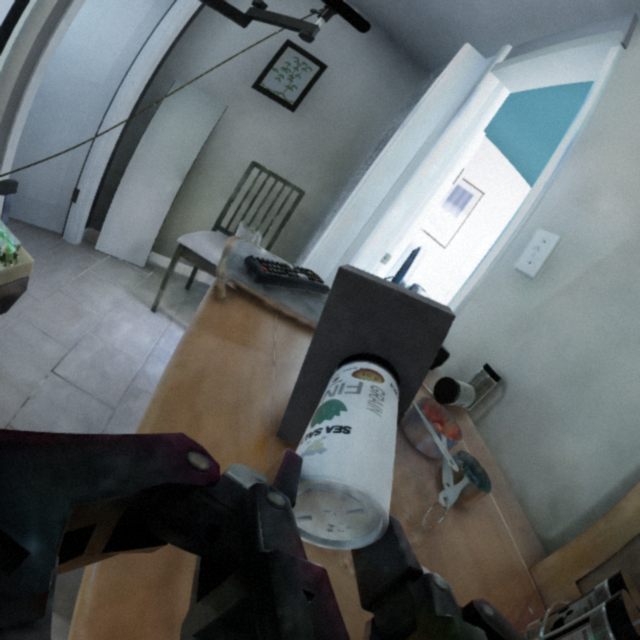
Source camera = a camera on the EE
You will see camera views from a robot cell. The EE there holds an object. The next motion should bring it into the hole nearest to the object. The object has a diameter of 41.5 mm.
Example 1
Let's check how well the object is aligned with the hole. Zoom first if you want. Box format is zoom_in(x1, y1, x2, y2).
zoom_in(240, 290, 550, 600)
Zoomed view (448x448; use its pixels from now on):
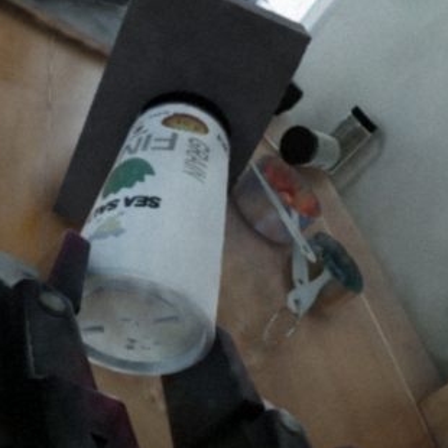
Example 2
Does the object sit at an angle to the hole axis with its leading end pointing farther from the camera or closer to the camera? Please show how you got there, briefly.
Leading end at (177, 148)
50 mm back along its center line: (157, 228)
If it were straight, that would be at (154, 219)
The difference has a component of 8.1 px farther from the camera
At about 2.61 px/mm, that's 8.1 / 2.61 = 3.1 mm
Its back end leans asin(3.1 / 50) = 4° that way, so its leading end points closer to the camera
Answer: Closer
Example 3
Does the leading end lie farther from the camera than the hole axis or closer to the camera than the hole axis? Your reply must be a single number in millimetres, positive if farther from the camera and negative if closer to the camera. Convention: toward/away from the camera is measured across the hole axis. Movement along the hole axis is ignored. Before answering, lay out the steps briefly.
Leading end at (177, 148), hole at (181, 138)
Gap along the axis ≈ 11.1 mm
Pushed straight in, it lands at (181, 137)
Its miss has a component of 1.4 px closer to the camera
Scale that way ≈ 2.14 px/mm
Offset = 1.4 / 2.14 = 0.7 mm
Answer: -0.7
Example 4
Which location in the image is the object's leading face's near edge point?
(192, 103)
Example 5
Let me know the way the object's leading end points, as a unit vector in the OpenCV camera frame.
[0.24, -0.29, 0.93]
